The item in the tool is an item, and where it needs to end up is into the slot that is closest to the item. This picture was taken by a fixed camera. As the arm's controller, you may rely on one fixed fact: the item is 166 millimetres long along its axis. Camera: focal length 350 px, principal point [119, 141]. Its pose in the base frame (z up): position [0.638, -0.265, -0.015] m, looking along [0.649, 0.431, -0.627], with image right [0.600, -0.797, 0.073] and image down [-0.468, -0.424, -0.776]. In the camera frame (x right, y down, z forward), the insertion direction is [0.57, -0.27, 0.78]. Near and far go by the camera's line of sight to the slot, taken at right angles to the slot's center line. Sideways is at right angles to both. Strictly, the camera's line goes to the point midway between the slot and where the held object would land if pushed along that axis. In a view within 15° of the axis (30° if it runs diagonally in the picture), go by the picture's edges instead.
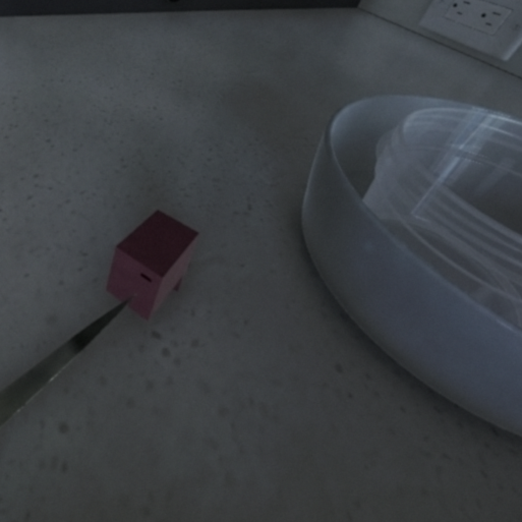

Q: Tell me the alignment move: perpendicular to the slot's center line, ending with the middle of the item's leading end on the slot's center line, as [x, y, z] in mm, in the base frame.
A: [1.0, 0.5, 3.9]
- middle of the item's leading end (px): [137, 293]

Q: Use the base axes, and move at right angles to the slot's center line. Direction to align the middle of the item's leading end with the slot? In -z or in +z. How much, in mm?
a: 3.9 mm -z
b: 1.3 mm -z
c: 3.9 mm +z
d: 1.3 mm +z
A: c
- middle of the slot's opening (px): [145, 277]
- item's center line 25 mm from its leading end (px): [86, 335]

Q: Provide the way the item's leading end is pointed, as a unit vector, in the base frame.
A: [0.98, -0.19, -0.08]
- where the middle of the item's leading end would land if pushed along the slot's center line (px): [144, 285]

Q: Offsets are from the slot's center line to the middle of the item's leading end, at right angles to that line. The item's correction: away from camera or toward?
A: Toward the camera.
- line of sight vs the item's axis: 62°

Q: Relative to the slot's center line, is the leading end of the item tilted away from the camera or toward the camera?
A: toward

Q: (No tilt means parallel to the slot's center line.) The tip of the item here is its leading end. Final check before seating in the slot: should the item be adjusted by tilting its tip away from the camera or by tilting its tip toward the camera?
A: It should be adjusted by tilting its tip 11° away from the camera.
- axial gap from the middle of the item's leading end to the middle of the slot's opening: 5.3 mm

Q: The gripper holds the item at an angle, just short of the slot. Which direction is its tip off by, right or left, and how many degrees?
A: Right, 8 degrees

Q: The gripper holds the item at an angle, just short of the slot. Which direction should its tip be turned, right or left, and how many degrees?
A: Left, 8 degrees
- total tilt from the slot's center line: 14°
